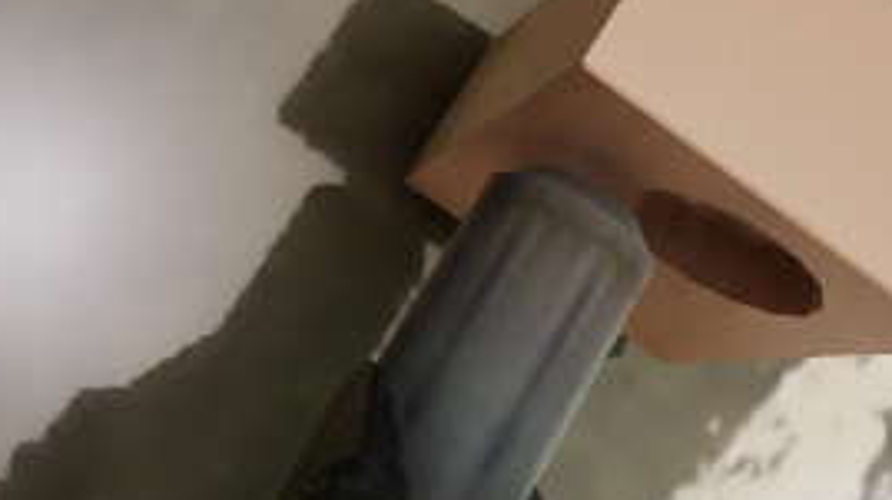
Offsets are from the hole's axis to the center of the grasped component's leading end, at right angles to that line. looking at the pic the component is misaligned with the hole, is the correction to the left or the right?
to the right
